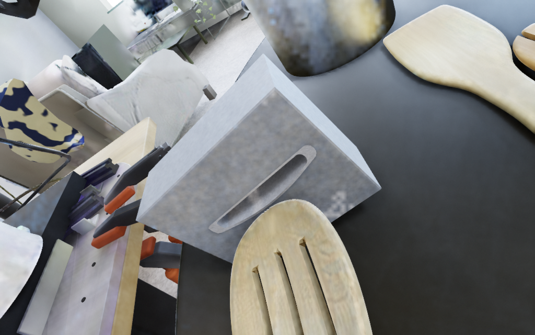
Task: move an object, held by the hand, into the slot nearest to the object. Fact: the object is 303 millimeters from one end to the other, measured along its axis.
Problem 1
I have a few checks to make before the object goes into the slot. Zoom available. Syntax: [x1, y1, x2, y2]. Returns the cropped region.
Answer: [110, 75, 370, 335]
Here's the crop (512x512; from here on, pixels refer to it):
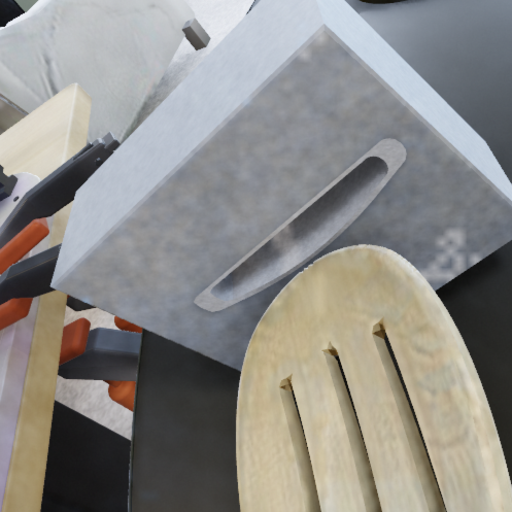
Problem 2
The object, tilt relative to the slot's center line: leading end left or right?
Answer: left
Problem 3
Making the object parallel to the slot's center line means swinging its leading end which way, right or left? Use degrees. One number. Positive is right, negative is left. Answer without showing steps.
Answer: 3
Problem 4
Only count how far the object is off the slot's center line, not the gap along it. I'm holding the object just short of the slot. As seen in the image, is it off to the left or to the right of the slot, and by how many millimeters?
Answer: To the right, 0.6 mm
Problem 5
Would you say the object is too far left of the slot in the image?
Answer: No
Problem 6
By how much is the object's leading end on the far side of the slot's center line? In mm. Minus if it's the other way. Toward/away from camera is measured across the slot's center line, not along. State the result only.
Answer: 4.5
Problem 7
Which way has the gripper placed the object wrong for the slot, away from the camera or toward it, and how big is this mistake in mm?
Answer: Away from the camera, 4.5 mm.
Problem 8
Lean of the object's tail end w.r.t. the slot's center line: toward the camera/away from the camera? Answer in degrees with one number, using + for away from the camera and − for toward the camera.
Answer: 3
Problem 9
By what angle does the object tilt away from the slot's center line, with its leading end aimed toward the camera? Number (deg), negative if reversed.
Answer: 3
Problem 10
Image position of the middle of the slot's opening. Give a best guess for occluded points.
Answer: [301, 238]
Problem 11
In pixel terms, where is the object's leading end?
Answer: [308, 268]
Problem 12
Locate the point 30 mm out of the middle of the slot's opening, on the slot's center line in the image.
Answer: [317, 339]
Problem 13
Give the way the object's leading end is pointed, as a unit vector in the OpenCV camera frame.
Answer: [-0.19, -0.66, 0.73]
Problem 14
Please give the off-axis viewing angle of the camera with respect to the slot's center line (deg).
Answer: 45 degrees
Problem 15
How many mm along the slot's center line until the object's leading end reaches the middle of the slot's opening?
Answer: 6.0 mm
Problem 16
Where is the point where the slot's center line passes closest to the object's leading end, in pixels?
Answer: [304, 256]
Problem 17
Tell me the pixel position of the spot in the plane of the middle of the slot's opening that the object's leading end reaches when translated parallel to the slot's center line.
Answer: [305, 250]
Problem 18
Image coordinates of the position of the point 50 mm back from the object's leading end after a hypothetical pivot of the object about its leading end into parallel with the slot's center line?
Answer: [343, 474]
